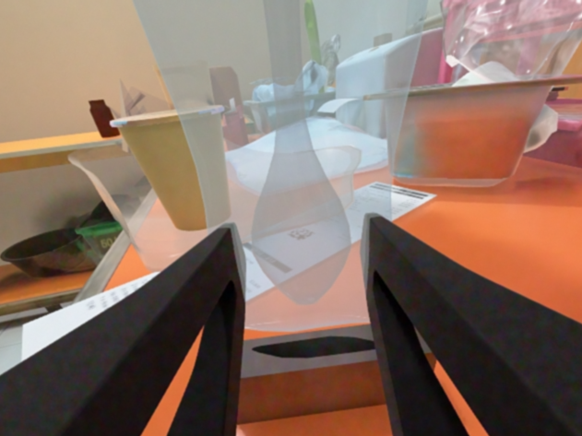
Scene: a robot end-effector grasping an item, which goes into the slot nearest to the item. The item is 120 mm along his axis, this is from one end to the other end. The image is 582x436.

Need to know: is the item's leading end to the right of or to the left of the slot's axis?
left
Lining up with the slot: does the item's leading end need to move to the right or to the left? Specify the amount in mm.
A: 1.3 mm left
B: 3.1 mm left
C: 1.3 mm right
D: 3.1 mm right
D
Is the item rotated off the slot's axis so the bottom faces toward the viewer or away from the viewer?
toward
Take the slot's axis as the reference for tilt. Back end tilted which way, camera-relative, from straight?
Away from the camera.
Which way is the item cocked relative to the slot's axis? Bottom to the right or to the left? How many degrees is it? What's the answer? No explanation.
1 degree left
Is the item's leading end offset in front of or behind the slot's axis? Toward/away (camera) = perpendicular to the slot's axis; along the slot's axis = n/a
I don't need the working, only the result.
in front
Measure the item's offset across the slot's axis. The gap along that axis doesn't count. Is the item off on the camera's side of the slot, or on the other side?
the camera's side
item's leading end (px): [308, 325]
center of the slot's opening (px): [319, 346]
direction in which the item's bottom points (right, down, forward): [0.07, 0.86, 0.50]
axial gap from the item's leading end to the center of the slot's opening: 22.3 mm
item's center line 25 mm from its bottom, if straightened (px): [300, 252]
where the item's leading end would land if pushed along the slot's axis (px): [313, 372]
